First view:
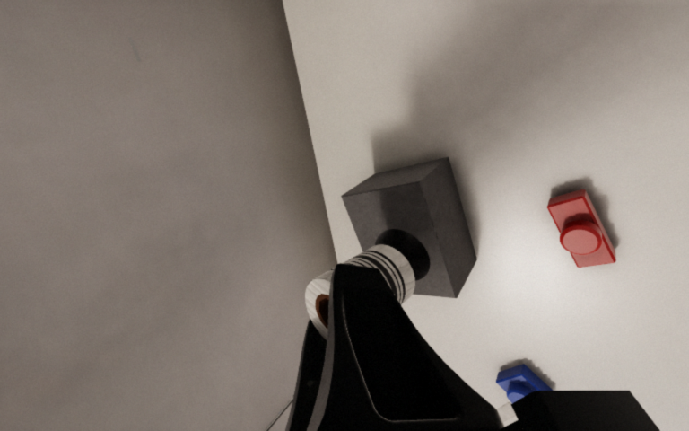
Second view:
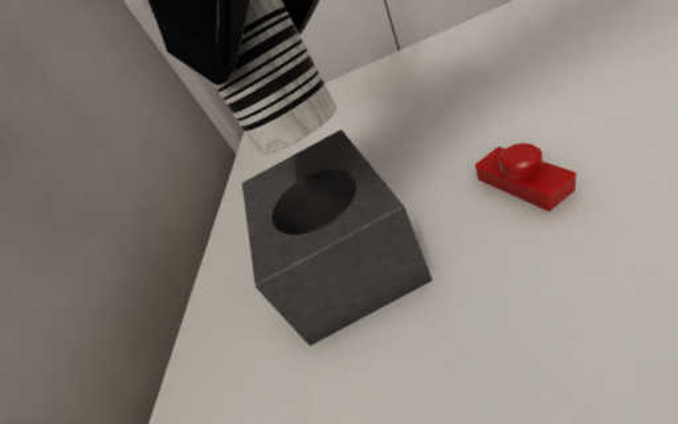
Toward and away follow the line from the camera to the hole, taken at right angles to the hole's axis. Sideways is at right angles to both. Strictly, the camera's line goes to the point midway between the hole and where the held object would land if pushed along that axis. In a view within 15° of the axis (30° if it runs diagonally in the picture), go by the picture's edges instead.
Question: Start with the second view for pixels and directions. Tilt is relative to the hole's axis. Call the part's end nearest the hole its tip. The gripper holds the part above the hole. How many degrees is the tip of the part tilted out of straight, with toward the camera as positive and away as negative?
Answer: +11.0°
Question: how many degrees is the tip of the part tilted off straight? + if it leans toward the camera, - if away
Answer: +11.0°
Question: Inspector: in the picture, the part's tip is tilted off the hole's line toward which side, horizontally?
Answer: Right
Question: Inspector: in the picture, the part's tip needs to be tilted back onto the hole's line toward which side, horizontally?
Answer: Left
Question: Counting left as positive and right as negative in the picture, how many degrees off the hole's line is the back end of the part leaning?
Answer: 1.9°
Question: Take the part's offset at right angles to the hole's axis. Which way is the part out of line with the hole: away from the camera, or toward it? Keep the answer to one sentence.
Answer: It is out of line away from the camera.
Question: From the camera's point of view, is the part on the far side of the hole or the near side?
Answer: The far side
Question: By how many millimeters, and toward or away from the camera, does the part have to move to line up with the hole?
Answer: 5.1 mm toward the camera.
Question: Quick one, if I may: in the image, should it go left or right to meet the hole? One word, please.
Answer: left
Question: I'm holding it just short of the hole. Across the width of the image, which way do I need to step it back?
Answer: To the left.
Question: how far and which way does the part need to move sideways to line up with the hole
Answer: 8.3 mm left
